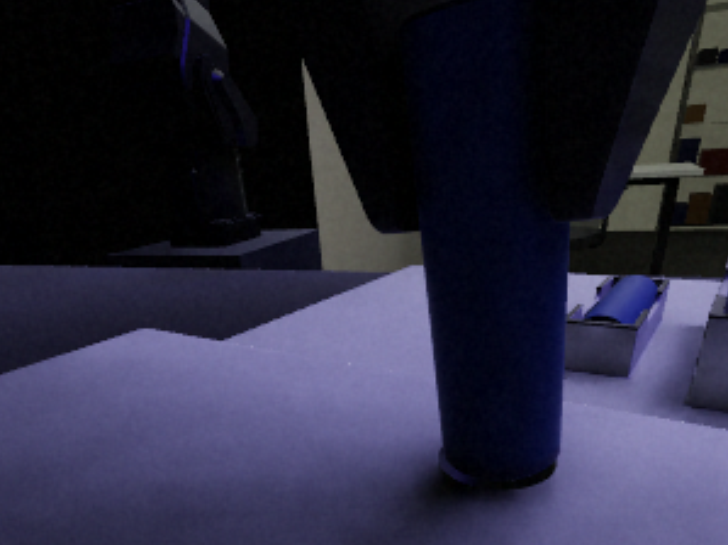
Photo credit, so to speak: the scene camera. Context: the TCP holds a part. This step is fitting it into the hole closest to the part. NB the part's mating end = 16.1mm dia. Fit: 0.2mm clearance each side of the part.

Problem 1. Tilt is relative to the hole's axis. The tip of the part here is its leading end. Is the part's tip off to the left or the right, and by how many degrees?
The right, 5°
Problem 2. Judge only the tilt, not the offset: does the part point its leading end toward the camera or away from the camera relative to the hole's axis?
away
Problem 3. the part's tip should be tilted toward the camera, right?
yes
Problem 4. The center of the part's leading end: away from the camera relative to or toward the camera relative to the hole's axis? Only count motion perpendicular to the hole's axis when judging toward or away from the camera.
toward
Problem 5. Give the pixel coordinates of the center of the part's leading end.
(500, 448)
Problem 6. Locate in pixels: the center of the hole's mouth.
(495, 457)
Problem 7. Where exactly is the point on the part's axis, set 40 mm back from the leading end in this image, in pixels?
(488, 123)
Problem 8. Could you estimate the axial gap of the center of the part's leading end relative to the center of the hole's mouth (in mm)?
2.6 mm
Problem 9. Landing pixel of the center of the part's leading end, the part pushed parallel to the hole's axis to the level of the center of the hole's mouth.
(499, 464)
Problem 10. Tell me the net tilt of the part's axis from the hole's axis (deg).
7°
